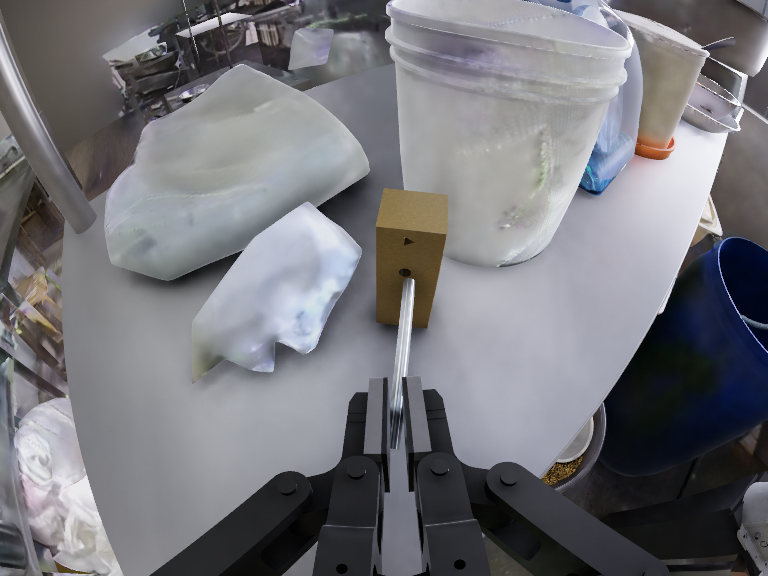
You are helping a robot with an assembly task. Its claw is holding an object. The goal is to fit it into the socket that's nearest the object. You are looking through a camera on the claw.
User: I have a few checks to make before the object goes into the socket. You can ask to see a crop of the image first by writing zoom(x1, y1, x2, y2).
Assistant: zoom(370, 260, 470, 360)
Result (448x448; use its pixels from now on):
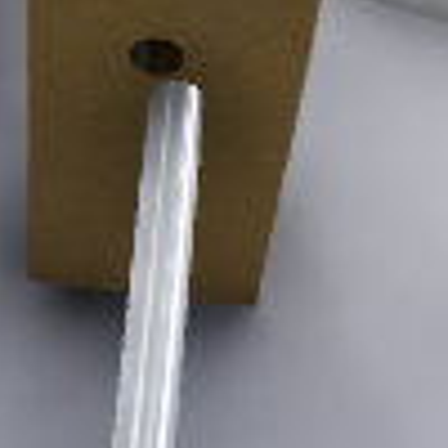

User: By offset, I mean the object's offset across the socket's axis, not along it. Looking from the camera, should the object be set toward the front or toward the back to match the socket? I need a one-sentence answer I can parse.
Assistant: It should be set toward the front.

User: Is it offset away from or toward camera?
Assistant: Away

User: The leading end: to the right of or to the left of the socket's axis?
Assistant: right
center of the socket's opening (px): (157, 56)
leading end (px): (176, 97)
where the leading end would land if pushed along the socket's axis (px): (179, 70)
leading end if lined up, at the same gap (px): (153, 83)
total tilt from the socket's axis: 0.9°
